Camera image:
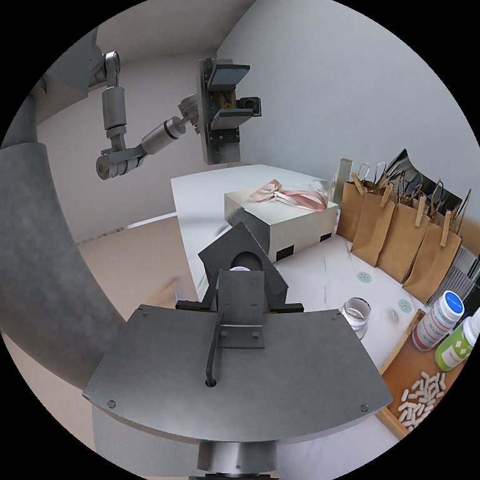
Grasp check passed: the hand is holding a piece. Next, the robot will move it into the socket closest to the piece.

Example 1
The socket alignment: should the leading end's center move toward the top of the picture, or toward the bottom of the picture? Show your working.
Leading end at [239, 282], socket at [246, 267]
Gap along the axis ≈ 16.6 mm
Pushed straight in, it lands at [242, 279]
Its miss has a component of 12.3 px toward the bottom of the picture
Scale that way ≈ 0.79 px/mm
Offset = 12.3 / 0.79 = 15.6 mm
Final answer: Up
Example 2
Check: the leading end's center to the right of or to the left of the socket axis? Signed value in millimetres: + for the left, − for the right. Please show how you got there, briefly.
Leading end at [239, 282], socket at [246, 267]
Gap along the axis ≈ 16.6 mm
Pushed straight in, it lands at [242, 279]
Its miss has a component of 4.1 px to the left
Scale that way ≈ 0.8 px/mm
Offset = 4.1 / 0.8 = 5.1 mm
Final answer: 5.1
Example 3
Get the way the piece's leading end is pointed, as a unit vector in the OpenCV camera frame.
[-0.01, 0.00, 1.00]
